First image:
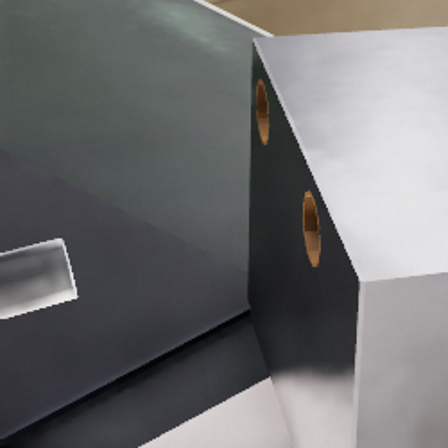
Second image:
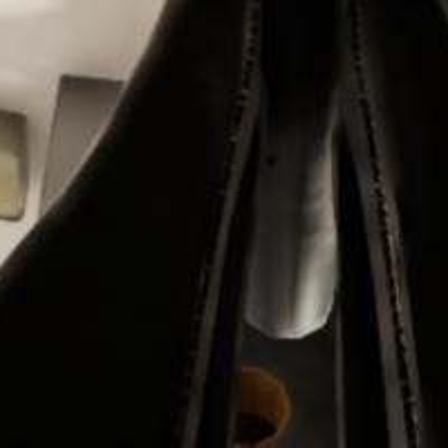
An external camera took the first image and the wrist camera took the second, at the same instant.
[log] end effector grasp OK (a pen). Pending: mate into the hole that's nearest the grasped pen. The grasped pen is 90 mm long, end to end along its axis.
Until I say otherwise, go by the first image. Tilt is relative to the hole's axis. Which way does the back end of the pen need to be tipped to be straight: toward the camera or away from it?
The back end needs to be tipped toward the camera.
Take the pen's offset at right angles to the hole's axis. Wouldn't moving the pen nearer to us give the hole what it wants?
Yes
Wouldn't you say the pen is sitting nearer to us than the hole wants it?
No
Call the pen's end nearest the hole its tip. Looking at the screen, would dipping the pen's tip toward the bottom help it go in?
Yes
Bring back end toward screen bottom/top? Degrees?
Toward screen top, 10°
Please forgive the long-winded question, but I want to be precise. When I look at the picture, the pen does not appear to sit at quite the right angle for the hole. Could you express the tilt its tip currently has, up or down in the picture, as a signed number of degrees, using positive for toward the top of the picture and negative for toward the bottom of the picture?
+10°
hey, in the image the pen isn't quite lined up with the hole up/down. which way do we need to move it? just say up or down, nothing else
up
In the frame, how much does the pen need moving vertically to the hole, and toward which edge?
2 mm, toward the top edge
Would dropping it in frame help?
No
